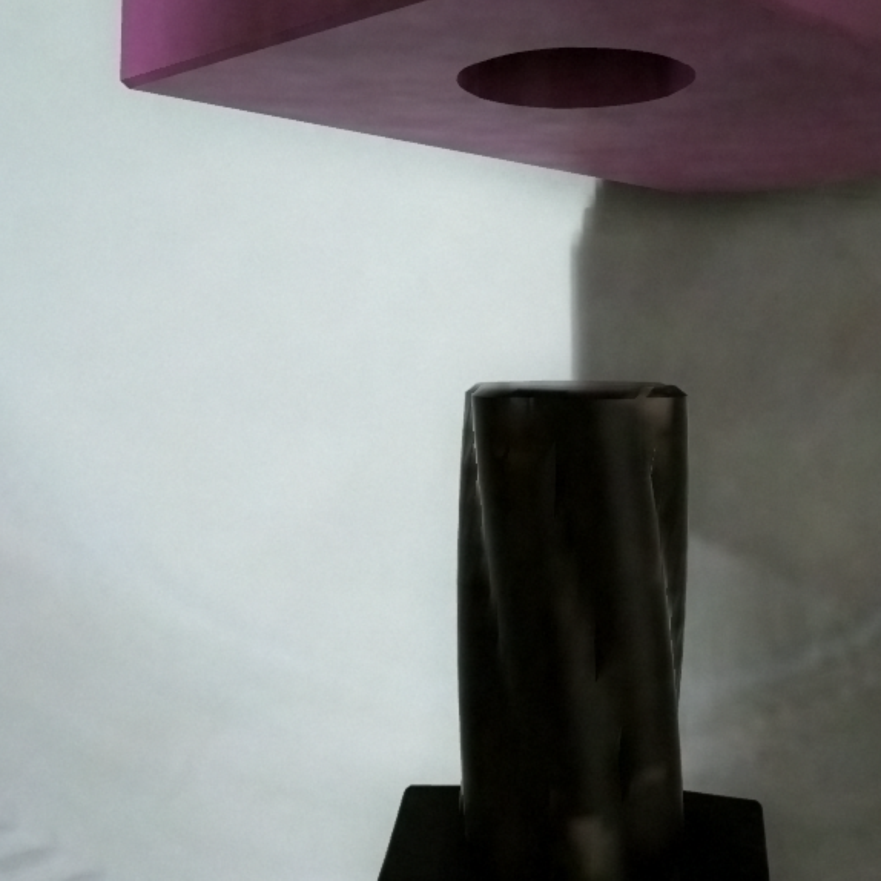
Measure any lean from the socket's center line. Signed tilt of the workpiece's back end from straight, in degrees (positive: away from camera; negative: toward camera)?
+3.3°

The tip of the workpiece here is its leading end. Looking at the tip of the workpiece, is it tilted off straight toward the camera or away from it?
Toward

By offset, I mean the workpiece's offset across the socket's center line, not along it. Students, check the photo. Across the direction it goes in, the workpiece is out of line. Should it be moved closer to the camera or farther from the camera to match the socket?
Farther

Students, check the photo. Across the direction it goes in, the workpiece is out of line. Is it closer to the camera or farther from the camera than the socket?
Closer

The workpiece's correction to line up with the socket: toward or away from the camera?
Away
